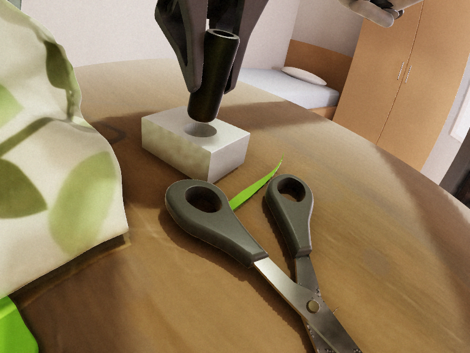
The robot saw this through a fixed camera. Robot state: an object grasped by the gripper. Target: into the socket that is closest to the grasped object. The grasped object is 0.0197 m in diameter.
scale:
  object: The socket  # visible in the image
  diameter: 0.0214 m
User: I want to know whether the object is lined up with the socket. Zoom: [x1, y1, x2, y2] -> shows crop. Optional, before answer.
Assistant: [120, 0, 290, 170]
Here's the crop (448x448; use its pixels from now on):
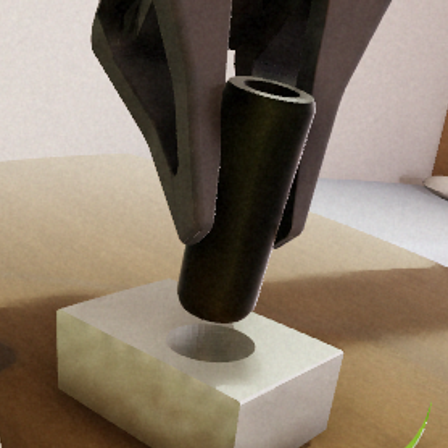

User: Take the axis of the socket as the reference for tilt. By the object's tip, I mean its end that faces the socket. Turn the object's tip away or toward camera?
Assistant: toward

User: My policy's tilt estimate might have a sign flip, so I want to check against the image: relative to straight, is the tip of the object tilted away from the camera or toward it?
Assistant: The tip is tilted away from the camera.

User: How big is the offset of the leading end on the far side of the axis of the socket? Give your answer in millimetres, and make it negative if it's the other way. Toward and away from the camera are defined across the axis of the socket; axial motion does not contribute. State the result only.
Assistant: +9.7

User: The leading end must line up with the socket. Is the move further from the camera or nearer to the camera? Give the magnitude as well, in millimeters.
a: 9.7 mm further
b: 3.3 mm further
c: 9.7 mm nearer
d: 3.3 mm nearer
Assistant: c

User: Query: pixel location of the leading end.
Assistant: (215, 301)

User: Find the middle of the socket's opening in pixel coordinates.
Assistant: (210, 341)

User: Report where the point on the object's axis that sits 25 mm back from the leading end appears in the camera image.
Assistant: (237, 211)

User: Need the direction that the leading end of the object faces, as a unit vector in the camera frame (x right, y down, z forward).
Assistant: [-0.28, 0.65, 0.70]

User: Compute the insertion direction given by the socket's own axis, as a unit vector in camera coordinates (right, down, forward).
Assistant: [-0.18, 0.80, 0.57]

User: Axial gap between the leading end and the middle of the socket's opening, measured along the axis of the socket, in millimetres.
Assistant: 6.6 mm

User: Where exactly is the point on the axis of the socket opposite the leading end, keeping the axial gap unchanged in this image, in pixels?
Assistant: (213, 316)

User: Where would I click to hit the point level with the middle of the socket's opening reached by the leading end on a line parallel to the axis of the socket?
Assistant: (212, 325)

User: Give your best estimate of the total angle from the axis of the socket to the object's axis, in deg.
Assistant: 13

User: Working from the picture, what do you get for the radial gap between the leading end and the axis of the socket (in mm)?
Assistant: 9.7
